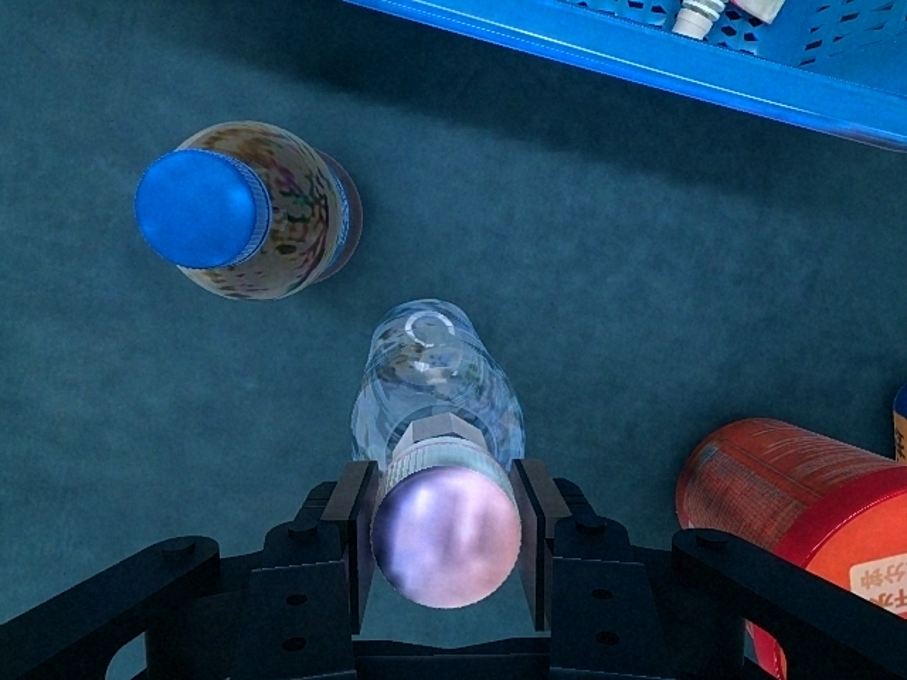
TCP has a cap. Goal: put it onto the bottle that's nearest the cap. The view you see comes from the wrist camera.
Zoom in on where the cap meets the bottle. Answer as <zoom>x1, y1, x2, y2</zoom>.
<zoom>320, 400, 550, 630</zoom>
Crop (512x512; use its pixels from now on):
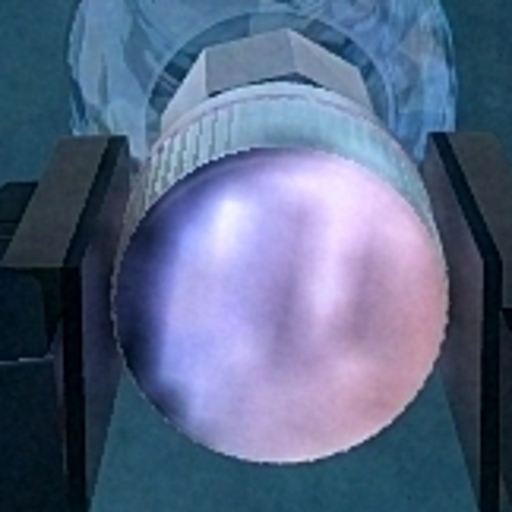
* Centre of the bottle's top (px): (277, 185)
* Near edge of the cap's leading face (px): (258, 82)
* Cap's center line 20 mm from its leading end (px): (280, 307)
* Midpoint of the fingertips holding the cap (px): (278, 244)
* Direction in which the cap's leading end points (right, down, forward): [-0.02, -0.10, 0.99]
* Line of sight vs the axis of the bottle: 23 deg
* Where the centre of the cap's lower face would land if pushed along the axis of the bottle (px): (273, 192)
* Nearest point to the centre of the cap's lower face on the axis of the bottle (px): (283, 222)

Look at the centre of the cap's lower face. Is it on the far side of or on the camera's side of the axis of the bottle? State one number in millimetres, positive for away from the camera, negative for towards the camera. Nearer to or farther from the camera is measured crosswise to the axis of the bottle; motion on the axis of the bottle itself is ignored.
0.8

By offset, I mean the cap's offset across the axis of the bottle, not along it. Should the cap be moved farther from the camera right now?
No

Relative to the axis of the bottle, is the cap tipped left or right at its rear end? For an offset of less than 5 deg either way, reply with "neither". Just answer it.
neither

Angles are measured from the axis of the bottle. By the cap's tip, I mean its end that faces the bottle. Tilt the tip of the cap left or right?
Left

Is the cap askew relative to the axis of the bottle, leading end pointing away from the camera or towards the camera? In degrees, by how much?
Away, 5 deg

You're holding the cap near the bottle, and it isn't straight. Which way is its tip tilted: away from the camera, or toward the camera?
away
